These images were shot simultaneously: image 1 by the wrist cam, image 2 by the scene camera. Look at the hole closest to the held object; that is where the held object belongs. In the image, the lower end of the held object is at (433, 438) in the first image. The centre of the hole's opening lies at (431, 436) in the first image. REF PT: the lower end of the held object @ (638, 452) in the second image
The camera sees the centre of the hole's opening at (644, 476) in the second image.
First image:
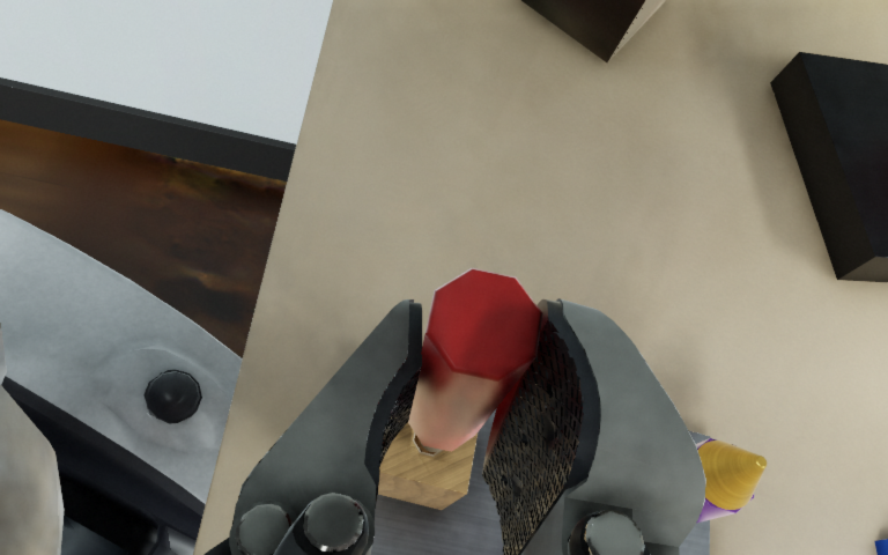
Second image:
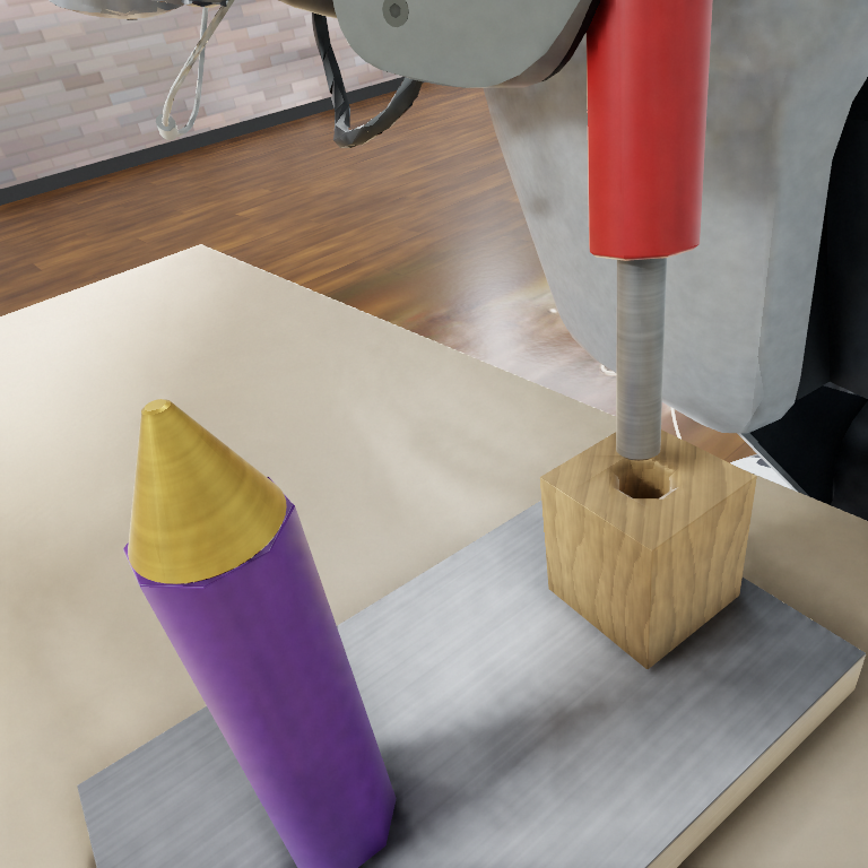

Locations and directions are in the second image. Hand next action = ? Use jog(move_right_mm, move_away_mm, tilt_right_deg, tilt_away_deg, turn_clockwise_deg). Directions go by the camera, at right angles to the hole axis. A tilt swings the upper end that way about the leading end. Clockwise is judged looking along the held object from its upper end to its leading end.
jog(1.4, -1.4, 0, -10, 0)
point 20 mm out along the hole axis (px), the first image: (445, 420)
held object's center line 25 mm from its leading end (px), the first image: (439, 424)
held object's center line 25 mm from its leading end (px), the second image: (640, 331)
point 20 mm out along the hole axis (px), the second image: (647, 392)
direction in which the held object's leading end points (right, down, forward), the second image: [0.11, 0.90, 0.42]
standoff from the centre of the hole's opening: 0.5 cm
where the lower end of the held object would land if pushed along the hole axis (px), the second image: (637, 471)
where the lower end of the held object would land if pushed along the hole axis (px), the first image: (429, 442)
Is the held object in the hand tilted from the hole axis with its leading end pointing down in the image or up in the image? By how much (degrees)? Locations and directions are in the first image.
5° up
